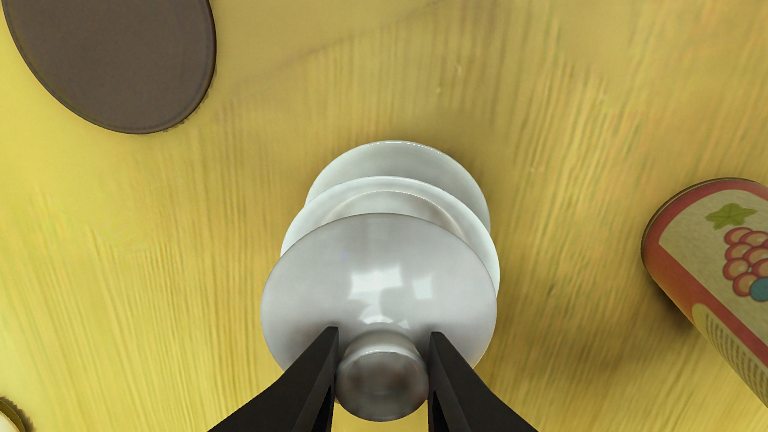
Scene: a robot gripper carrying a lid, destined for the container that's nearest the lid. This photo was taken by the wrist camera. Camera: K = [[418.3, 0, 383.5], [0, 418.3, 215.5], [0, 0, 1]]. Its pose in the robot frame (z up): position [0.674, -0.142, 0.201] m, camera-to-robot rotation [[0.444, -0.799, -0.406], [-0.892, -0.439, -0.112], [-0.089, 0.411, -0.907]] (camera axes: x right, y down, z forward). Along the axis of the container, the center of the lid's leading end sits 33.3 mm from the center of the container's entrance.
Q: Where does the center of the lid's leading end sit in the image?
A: [379, 318]
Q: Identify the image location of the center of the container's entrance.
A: [386, 280]
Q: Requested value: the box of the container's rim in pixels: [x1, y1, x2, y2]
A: [286, 183, 491, 359]
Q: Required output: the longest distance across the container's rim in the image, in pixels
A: 205 px
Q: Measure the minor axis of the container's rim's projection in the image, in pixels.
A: 172 px
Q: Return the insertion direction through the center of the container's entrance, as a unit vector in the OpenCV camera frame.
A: [0.09, -0.41, 0.91]
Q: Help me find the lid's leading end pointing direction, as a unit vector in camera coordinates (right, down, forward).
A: [-0.04, -0.40, 0.92]
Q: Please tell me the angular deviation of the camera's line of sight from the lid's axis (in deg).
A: 37°
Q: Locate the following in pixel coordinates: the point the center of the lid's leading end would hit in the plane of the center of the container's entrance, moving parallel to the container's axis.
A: [387, 264]
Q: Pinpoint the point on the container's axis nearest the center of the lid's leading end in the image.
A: [378, 336]
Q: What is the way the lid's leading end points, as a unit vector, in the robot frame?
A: [-0.07, 0.10, -0.99]
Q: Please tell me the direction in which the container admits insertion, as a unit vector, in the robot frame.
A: [0.00, 0.00, -1.00]
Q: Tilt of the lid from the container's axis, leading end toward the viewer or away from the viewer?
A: away
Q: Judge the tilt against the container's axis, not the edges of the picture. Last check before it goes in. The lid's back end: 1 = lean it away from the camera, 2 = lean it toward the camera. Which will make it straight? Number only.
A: 1
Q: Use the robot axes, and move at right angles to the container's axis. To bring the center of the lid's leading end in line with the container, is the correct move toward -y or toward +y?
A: -y
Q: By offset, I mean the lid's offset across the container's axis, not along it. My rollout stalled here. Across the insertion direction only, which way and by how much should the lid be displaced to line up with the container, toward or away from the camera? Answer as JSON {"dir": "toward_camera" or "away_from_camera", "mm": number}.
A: {"dir": "away_from_camera", "mm": 7.3}
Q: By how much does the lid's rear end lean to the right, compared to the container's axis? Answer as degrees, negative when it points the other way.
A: 7
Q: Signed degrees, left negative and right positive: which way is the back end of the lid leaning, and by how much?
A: +7°
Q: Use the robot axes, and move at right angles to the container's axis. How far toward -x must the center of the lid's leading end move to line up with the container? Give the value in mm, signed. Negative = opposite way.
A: 6.7
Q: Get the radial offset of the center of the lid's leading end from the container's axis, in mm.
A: 7.3 mm
